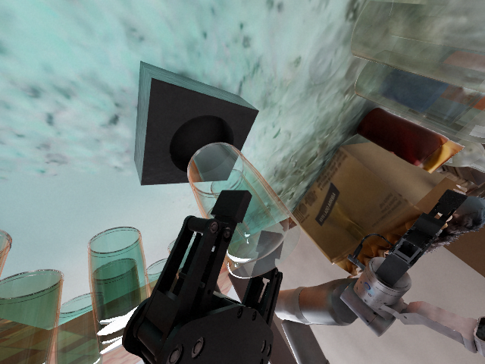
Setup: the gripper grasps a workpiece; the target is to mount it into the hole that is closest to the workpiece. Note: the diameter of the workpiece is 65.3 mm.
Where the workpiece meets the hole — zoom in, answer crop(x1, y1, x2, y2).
crop(120, 50, 370, 300)
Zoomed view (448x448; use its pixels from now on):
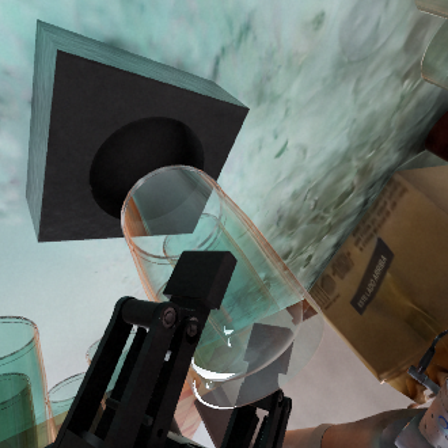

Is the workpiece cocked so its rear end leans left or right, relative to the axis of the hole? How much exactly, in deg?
Left, 1°

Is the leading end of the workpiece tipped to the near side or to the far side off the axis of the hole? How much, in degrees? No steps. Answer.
Far side, 17°

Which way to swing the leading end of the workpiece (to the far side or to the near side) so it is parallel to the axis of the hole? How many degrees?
Near side, 17°

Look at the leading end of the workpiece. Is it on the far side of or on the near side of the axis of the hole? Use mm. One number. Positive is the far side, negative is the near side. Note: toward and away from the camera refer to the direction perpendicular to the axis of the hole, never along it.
26

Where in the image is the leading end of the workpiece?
(174, 215)

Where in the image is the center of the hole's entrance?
(152, 175)

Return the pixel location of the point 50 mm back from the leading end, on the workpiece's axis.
(202, 260)

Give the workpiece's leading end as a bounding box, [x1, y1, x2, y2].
[120, 164, 222, 258]

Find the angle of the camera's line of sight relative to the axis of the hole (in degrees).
40°

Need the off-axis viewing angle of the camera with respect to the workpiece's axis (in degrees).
32°

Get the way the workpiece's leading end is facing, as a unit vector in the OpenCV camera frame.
[-0.39, -0.50, 0.77]

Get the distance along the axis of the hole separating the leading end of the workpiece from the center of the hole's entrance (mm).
11 mm

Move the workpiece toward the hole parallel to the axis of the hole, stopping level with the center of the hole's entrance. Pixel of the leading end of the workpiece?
(167, 204)
